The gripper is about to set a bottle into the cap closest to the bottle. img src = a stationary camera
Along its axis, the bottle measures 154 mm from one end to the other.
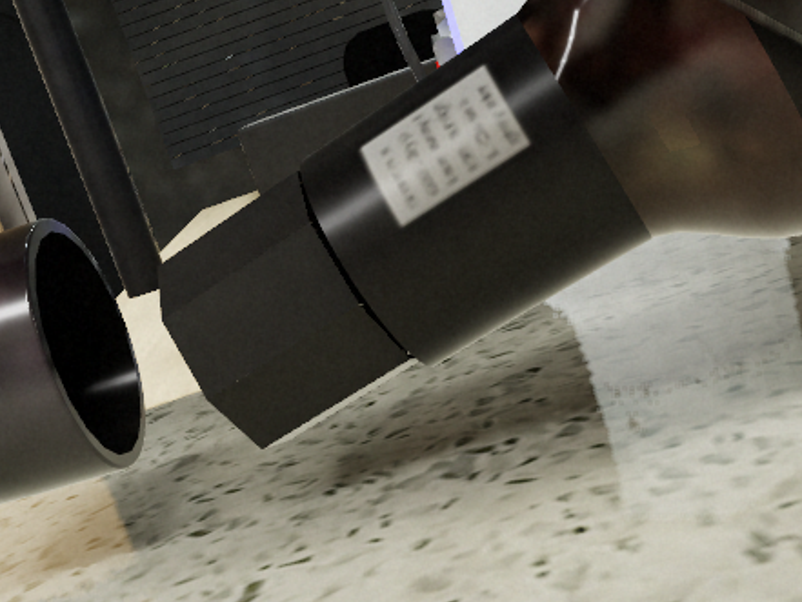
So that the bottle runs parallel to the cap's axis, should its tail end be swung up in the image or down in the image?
Down
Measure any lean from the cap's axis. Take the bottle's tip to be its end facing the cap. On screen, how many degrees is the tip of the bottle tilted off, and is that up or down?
15°, down
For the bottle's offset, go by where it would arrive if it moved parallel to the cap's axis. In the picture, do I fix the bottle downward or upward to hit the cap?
Fix it upward in the picture.
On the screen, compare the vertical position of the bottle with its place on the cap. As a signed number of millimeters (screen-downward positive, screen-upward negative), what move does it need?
-6 mm
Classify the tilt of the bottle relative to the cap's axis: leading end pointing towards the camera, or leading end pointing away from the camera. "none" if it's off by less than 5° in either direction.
Away
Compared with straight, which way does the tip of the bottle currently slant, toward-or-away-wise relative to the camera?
Away from the camera
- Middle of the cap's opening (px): (90, 343)
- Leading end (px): (225, 355)
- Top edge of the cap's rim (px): (54, 230)
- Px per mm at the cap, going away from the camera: 2.6
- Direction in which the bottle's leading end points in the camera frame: [-0.82, 0.50, 0.28]
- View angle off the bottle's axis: 71°
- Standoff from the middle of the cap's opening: 16 mm
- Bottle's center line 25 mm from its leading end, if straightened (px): (413, 299)
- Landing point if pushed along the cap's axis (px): (109, 390)
